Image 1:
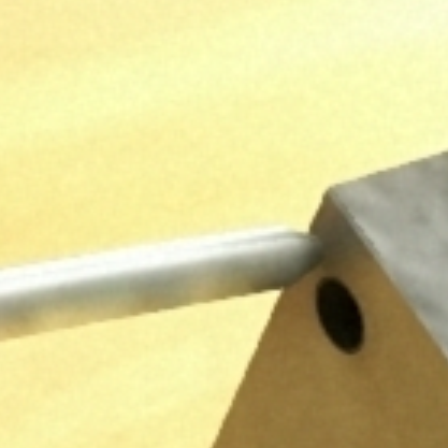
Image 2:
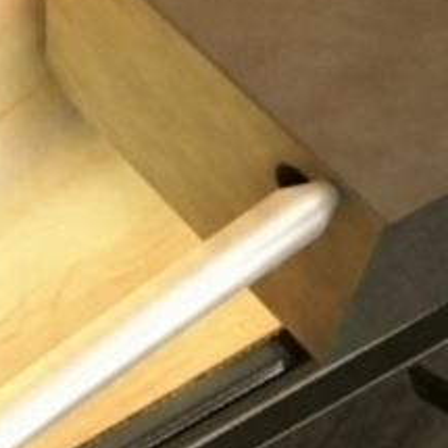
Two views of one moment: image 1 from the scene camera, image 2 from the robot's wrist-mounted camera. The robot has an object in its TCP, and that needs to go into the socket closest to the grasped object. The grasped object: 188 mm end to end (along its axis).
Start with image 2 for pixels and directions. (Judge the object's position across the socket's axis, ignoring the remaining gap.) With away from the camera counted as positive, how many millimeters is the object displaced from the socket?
-6.7 mm
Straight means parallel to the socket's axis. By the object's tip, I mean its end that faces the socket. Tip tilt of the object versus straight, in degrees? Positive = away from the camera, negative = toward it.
+7°
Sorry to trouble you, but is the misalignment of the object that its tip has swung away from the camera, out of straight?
Yes
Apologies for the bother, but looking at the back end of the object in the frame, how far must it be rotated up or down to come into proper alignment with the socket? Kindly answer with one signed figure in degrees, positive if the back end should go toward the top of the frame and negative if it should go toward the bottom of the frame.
+6°
